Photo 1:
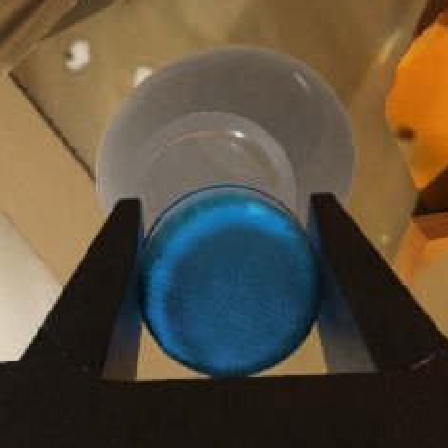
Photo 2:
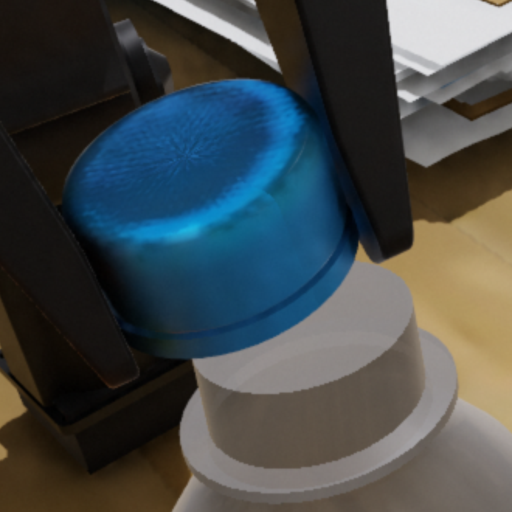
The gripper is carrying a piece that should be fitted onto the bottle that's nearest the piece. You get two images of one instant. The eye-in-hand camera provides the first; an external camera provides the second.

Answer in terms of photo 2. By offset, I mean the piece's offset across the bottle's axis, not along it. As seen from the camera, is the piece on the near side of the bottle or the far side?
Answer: far
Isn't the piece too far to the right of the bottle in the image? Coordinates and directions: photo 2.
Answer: No
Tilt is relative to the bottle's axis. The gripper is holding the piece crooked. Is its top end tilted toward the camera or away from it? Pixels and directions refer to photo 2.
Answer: toward
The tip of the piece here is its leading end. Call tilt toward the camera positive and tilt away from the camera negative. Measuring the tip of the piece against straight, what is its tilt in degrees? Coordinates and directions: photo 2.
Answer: -6°
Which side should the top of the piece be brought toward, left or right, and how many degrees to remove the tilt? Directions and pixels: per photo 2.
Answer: Right, 4°
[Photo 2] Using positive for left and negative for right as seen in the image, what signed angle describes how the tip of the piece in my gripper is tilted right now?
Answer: -4°
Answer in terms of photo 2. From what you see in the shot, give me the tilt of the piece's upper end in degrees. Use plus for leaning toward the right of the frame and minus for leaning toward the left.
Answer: -4°
